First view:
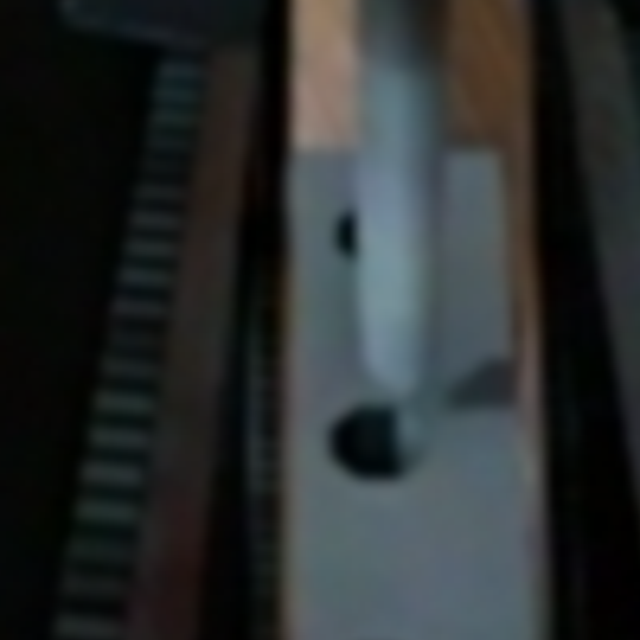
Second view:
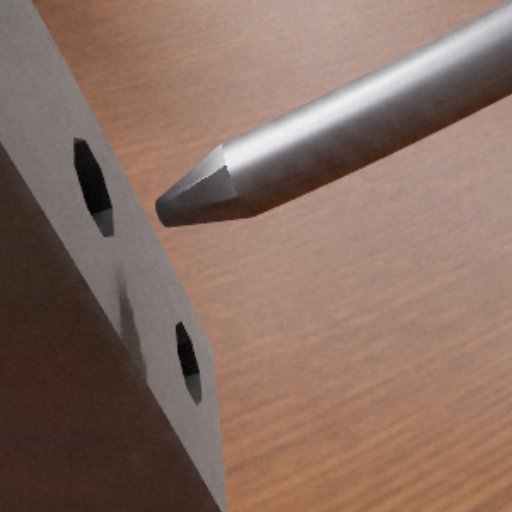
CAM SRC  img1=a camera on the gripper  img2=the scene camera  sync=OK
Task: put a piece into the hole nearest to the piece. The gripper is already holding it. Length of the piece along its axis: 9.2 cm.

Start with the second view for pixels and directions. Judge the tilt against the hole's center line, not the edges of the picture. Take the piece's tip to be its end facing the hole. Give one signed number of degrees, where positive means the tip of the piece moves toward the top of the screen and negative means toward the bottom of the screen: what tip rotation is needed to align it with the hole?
4

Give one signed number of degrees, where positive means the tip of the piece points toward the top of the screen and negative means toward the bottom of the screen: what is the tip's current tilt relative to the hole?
-4

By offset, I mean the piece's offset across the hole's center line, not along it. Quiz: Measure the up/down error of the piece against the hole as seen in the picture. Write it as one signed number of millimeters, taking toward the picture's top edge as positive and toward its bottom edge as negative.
-4.1 mm

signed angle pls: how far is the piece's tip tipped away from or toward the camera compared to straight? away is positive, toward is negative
+4°
